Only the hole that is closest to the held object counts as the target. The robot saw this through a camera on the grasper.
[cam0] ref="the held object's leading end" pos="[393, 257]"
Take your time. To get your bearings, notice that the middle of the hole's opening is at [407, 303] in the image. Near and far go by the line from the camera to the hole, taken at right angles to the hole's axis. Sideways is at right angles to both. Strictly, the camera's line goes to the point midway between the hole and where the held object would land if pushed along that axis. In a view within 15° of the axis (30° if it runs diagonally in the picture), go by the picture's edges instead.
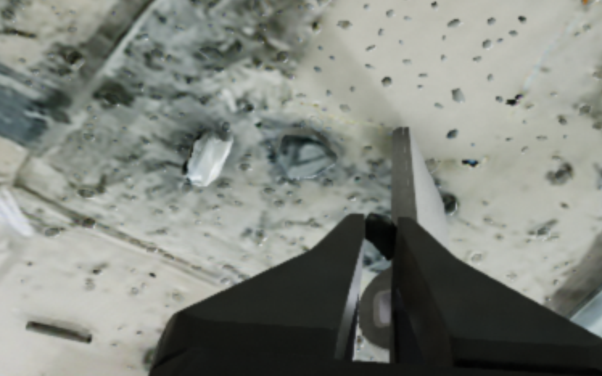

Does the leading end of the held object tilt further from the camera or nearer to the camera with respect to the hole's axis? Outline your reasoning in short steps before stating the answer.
Leading end at [393, 257]
10 mm back along its center line: [374, 224]
If it were straight, that would be at [375, 225]
The difference has a component of 2.1 px further from the camera
At about 4.0 px/mm, that's 2.1 / 4.0 = 0.5 mm
Its back end leans asin(0.5 / 10) = 3° that way, so its leading end points nearer to the camera
Answer: Nearer
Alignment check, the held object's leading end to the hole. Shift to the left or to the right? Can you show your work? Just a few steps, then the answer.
Leading end at [393, 257], hole at [407, 303]
Gap along the axis ≈ 13.8 mm
Pushed straight in, it lands at [415, 299]
Its miss has a component of 9.0 px to the right
Scale that way ≈ 5.08 px/mm
Offset = 9.0 / 5.08 = 1.8 mm
Answer: Left
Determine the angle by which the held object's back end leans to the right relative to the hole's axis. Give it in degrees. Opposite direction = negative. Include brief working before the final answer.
Leading end at [393, 257]
10 mm back along its center line: [374, 224]
If it were straight, that would be at [375, 225]
The difference has a component of 1.1 px to the left
At about 5.47 px/mm, that's 1.1 / 5.47 = 0.2 mm
Its back end leans asin(0.2 / 10) = 1° that way, so its leading end points to the right
Answer: -1
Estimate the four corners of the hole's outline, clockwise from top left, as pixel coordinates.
[379, 294], [434, 283], [436, 312], [379, 324]
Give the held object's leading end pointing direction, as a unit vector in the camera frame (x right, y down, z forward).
[0.37, 0.73, 0.58]
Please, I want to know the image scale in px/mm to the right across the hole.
5.1
